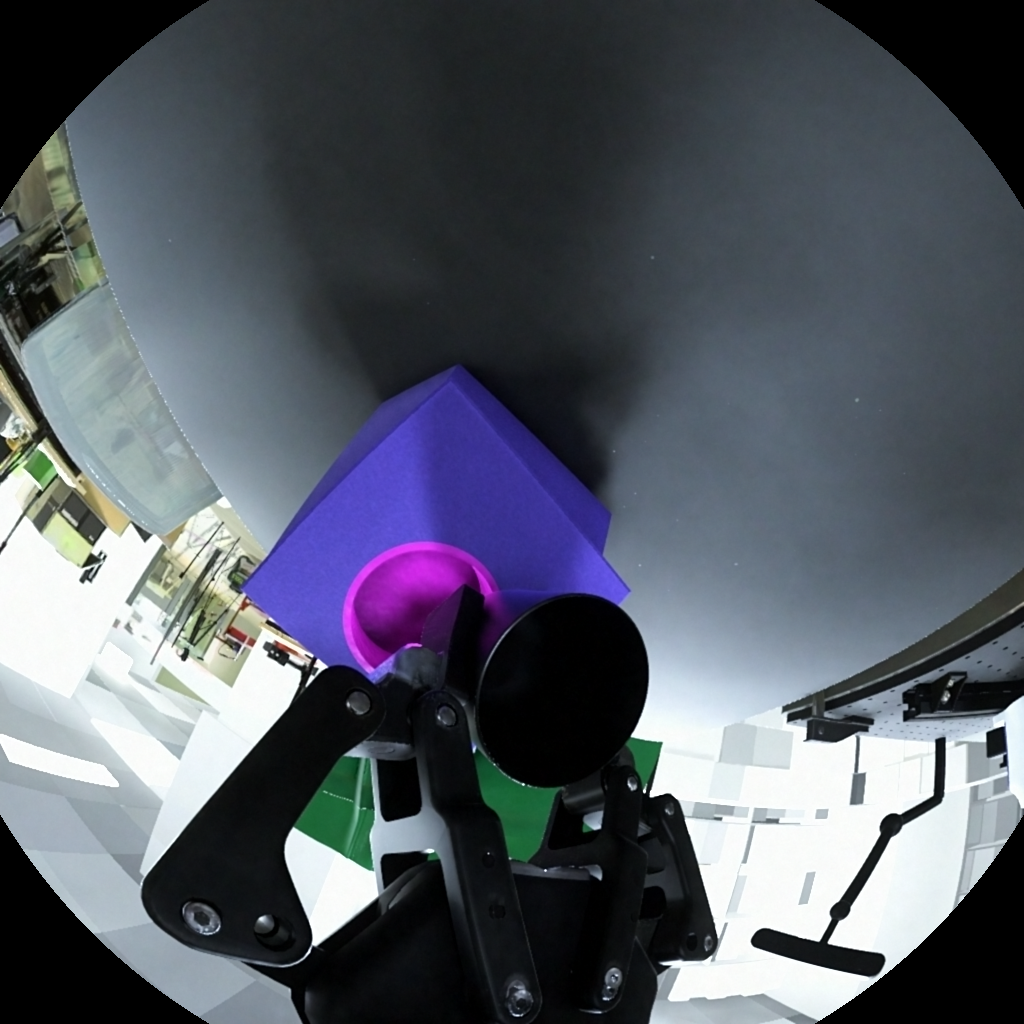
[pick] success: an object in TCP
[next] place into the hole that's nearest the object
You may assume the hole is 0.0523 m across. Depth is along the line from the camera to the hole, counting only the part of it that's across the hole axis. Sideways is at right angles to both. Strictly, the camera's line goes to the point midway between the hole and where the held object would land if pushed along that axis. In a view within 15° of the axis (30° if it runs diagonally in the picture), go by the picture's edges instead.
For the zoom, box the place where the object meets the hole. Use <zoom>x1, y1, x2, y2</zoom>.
<zoom>270, 420, 690, 840</zoom>
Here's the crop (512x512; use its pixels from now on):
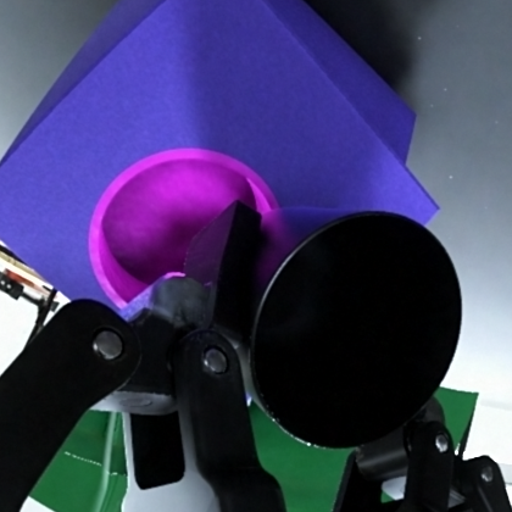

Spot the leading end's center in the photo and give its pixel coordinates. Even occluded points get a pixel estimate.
(269, 289)

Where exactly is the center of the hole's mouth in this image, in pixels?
(189, 246)

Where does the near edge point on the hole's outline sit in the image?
(150, 166)

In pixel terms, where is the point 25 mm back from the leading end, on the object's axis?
(307, 308)

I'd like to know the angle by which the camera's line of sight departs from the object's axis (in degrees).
25°

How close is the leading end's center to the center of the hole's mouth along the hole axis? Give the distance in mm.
6 mm

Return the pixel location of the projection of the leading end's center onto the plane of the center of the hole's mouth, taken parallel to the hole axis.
(263, 281)

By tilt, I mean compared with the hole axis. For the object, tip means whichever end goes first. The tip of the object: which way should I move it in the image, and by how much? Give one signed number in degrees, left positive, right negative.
-12°

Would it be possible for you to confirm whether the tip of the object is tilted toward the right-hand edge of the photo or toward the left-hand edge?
It is tilted toward the left-hand edge.

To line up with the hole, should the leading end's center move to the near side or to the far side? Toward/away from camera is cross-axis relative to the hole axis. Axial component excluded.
near side

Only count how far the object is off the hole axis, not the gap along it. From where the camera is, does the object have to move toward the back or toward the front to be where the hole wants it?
front

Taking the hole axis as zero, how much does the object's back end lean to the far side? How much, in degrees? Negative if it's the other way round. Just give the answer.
-11

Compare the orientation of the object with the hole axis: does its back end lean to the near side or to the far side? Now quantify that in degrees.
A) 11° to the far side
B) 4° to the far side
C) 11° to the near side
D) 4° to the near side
C
